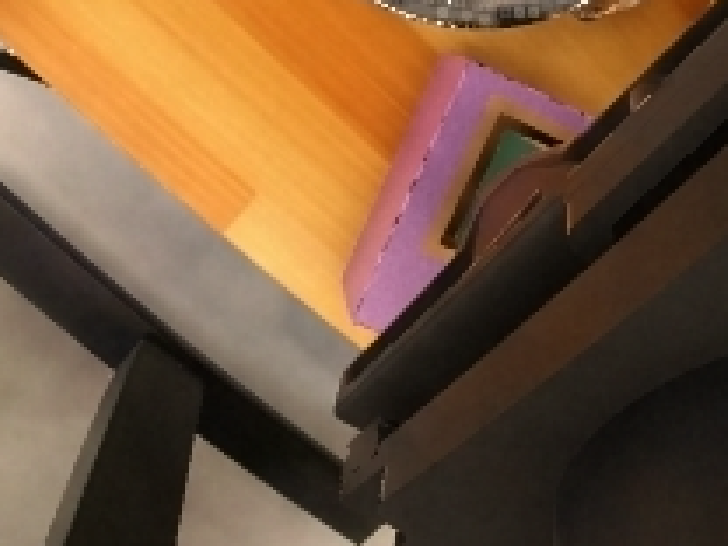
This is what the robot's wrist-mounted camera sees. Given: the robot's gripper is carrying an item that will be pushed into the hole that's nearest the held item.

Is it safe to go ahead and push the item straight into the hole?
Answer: Yes. It's lined up and straight, so guide it straight in.
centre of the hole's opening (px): (532, 205)
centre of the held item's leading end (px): (533, 205)
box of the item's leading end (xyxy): [454, 127, 608, 278]
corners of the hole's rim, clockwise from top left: (500, 111), (621, 168), (561, 292), (438, 243)
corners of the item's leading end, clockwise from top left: (506, 127), (608, 174), (557, 278), (454, 237)
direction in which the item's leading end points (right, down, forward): [-0.19, -0.28, 0.94]
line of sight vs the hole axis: 22 deg
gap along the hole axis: 1.2 mm
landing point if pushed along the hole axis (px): (531, 204)
